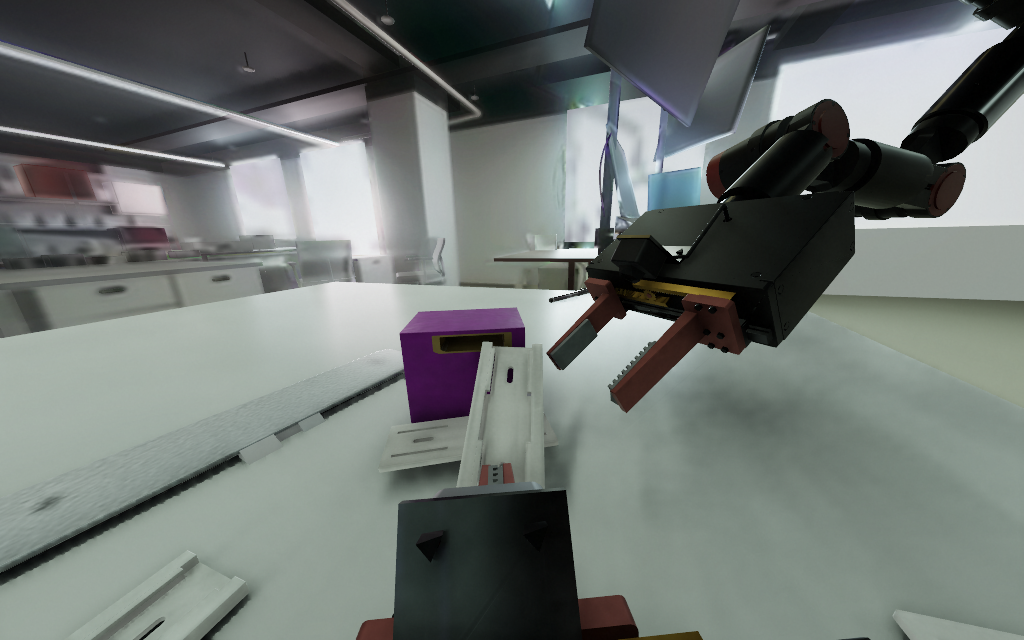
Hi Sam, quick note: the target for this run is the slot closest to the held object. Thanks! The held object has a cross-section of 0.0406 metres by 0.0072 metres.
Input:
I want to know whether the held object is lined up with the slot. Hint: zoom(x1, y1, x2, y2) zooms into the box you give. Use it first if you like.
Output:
zoom(390, 300, 640, 550)
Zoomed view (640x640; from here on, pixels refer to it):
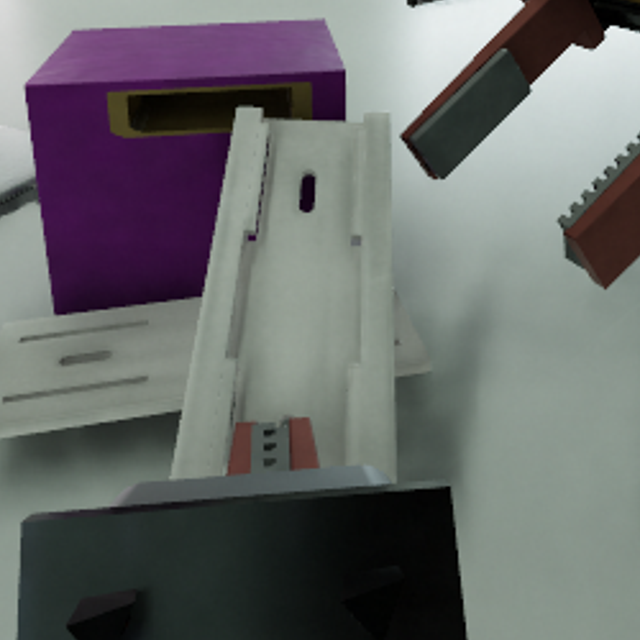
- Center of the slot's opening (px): (211, 110)
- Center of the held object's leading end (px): (313, 117)
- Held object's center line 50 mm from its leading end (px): (299, 285)
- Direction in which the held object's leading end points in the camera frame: [0.06, -0.68, 0.73]
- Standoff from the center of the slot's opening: 4.7 mm
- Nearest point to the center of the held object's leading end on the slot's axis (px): (210, 116)
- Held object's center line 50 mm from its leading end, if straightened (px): (332, 201)

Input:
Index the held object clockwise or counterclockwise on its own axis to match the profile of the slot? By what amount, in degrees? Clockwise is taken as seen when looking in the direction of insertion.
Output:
Counterclockwise, 1°

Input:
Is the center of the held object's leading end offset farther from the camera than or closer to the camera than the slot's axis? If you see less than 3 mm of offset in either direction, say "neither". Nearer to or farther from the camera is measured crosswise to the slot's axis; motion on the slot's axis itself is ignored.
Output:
neither

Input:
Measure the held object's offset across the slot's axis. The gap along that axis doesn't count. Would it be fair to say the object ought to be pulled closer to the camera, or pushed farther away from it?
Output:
pulled

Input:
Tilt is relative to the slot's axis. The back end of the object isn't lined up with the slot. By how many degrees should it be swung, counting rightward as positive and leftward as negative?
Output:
+8°

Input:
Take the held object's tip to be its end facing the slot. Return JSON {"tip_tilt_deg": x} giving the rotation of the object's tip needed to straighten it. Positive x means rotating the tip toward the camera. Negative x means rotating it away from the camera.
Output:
{"tip_tilt_deg": -27}

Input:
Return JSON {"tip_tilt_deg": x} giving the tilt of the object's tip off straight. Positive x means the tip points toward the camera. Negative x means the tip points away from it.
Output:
{"tip_tilt_deg": 27}
